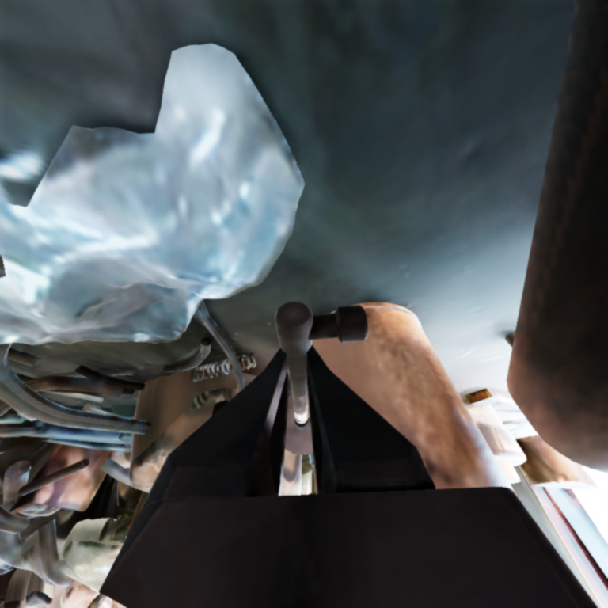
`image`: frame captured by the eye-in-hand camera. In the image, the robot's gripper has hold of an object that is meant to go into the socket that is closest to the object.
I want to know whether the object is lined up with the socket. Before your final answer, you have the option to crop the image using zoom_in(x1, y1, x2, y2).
zoom_in(250, 360, 350, 460)
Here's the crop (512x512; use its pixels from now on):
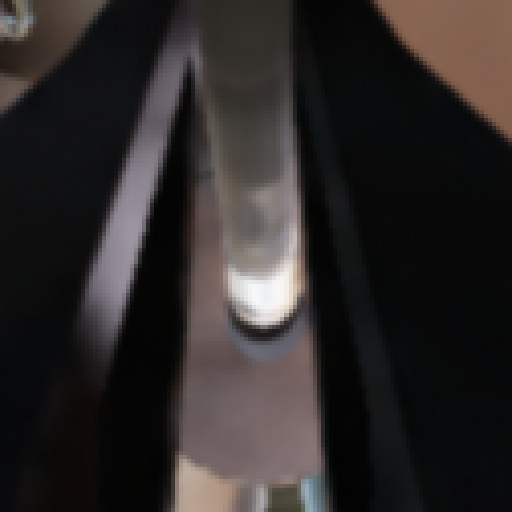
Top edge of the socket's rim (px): x=266, y=266

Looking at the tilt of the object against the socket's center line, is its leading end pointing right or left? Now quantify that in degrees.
3° right
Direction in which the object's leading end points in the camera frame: [0.01, 0.69, 0.73]

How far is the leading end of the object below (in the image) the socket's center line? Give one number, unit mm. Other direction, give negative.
-7

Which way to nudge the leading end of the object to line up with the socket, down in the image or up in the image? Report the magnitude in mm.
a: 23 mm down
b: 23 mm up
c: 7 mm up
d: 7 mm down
d
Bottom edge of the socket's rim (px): x=265, y=361

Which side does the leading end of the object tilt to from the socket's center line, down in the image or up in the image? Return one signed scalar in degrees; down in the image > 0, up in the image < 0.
19

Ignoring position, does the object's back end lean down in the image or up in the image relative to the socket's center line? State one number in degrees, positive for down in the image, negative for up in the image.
-19
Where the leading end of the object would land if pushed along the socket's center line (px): x=260, y=274
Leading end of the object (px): x=263, y=288
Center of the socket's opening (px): x=265, y=312
